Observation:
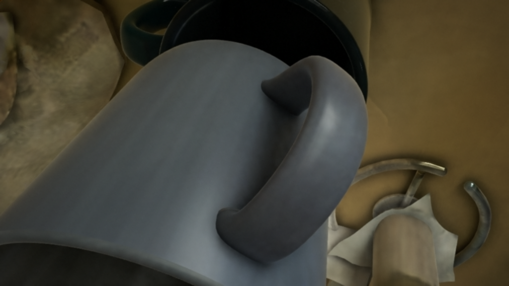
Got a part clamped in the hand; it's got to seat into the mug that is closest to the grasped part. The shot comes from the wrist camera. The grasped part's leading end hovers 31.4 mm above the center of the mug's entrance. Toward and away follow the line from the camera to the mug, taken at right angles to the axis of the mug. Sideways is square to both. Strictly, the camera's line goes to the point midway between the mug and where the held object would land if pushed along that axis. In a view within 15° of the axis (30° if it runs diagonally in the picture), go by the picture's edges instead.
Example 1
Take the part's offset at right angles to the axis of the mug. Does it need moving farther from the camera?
Yes.
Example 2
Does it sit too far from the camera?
No.
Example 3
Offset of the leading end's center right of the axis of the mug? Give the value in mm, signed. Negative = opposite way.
-3.8
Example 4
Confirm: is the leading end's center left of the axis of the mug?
Yes
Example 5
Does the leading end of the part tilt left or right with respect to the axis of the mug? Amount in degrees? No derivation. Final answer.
2.5° left
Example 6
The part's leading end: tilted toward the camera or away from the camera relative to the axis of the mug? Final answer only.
Toward
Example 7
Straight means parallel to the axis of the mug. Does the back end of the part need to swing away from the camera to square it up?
No
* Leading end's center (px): (231, 126)
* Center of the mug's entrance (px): (257, 93)
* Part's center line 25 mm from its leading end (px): (211, 171)
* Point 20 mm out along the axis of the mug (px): (246, 116)
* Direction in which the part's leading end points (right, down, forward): [0.23, -0.67, 0.71]
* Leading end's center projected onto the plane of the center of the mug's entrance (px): (250, 87)
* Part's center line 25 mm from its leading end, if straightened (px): (210, 166)
